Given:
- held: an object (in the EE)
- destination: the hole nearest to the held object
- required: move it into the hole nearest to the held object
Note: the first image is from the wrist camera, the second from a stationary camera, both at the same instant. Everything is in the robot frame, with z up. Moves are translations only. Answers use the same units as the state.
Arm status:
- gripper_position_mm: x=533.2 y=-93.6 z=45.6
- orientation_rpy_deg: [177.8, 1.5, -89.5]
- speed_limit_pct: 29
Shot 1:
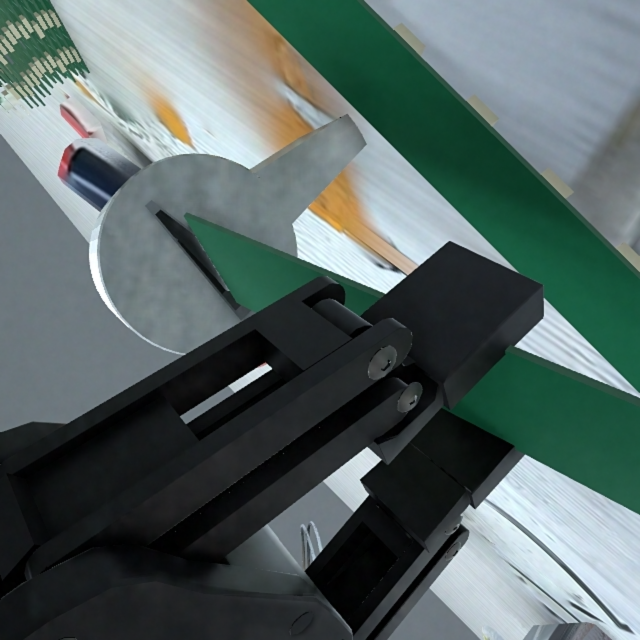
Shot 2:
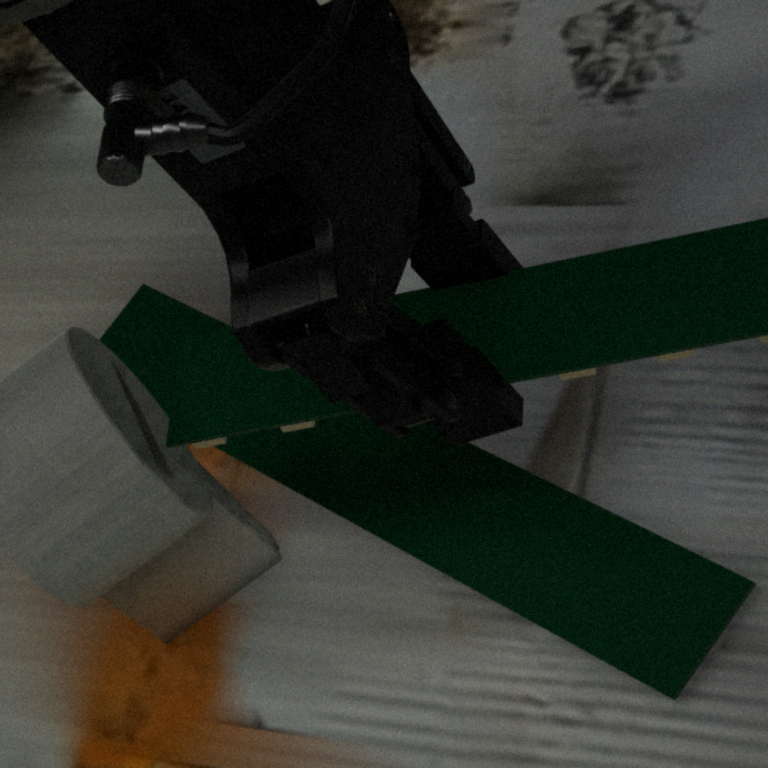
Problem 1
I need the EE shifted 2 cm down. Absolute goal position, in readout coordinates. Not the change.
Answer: x=533.2 y=-93.6 z=25.6
